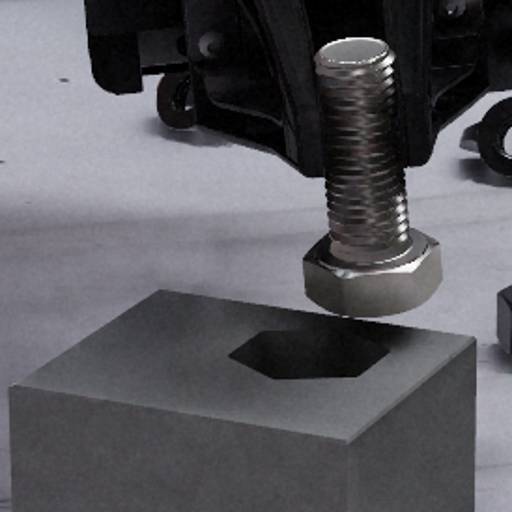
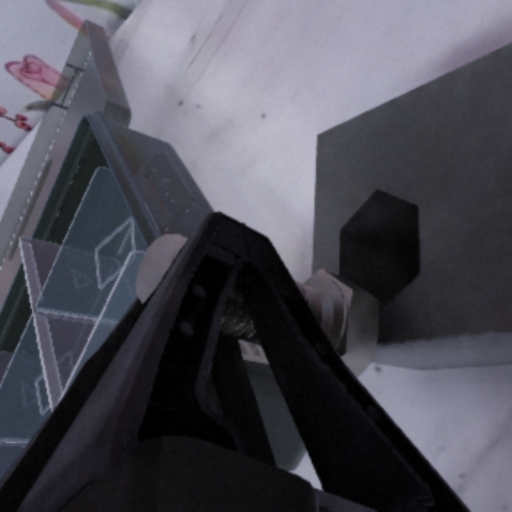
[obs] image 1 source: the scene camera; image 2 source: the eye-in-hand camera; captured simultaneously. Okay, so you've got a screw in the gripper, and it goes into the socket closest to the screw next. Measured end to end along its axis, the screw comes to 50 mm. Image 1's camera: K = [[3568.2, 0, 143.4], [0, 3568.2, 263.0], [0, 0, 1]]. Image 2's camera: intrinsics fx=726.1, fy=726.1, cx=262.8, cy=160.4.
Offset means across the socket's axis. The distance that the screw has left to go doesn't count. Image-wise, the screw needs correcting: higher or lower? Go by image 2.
Higher

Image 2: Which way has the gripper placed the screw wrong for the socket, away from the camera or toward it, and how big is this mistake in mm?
Toward the camera, 1.3 mm.

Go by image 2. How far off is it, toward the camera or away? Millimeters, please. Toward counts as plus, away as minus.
+1.3 mm

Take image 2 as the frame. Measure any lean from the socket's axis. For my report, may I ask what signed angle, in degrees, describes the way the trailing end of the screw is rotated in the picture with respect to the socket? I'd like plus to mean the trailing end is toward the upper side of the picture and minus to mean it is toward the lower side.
+7.4°

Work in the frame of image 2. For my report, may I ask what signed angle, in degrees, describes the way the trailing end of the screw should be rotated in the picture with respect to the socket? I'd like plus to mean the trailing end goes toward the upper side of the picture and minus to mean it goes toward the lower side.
-7.4°

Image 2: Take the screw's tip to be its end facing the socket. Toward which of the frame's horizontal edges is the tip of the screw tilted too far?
Toward the bottom edge
